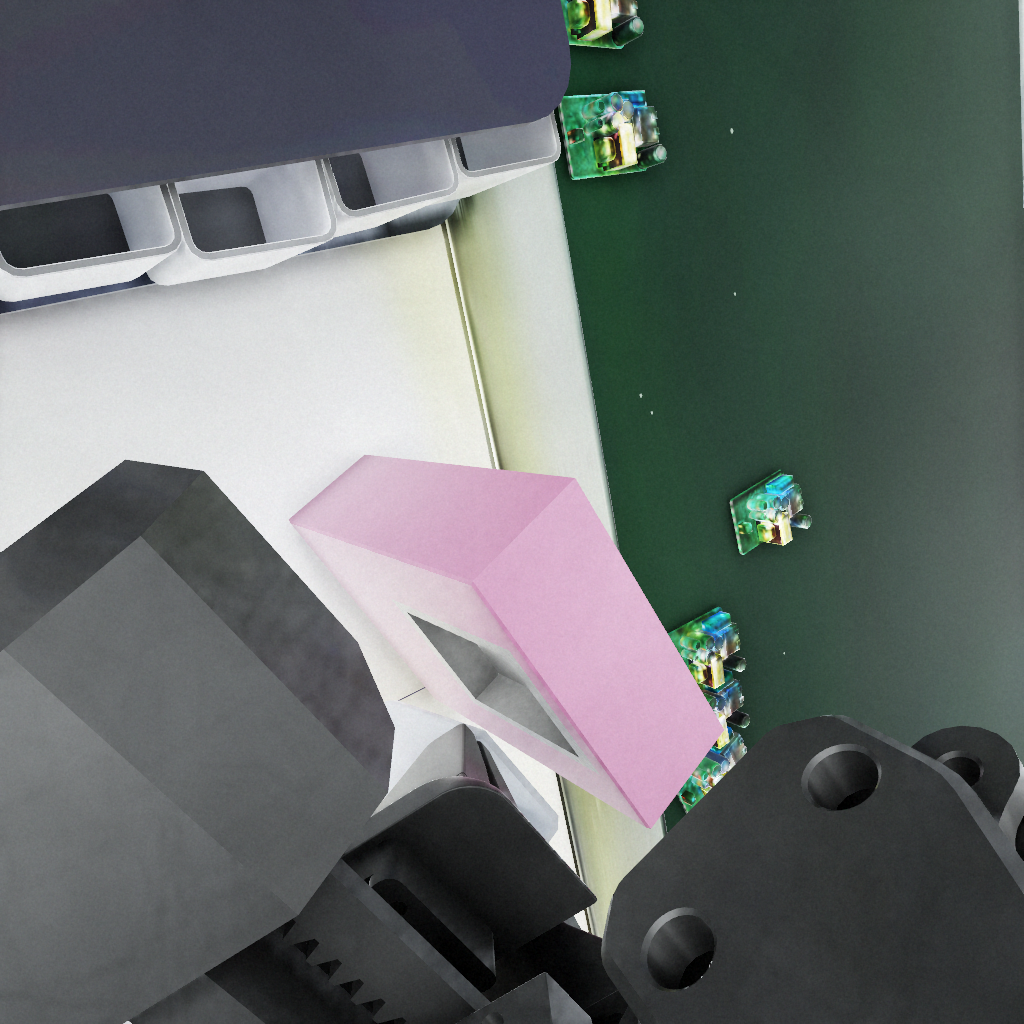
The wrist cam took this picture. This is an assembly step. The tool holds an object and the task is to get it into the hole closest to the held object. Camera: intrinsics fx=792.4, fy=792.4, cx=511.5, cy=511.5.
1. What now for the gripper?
Swing the object's back end 2.6° left and 4.1° away from the camera, pivoting on its leading end. Turn it 7.5° clockwise, as seen from its back end. Shift the object 9.6 mm left and 10.4 mm toward the camera. Then slide it straight in.
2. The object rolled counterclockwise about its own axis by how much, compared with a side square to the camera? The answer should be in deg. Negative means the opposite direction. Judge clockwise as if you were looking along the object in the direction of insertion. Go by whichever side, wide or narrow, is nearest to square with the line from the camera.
-31.4
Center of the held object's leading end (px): (472, 753)
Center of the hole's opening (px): (488, 680)
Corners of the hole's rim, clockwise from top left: (406, 612), (505, 656), (579, 757), (475, 699)
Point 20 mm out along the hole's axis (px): (435, 738)
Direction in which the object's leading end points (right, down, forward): [0.61, -0.65, 0.45]
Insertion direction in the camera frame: [0.66, -0.65, 0.38]
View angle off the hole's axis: 77.8°
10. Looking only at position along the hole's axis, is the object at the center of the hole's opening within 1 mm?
No
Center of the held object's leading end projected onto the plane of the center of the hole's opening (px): (509, 712)
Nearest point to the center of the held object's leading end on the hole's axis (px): (449, 723)
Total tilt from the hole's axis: 4.9°
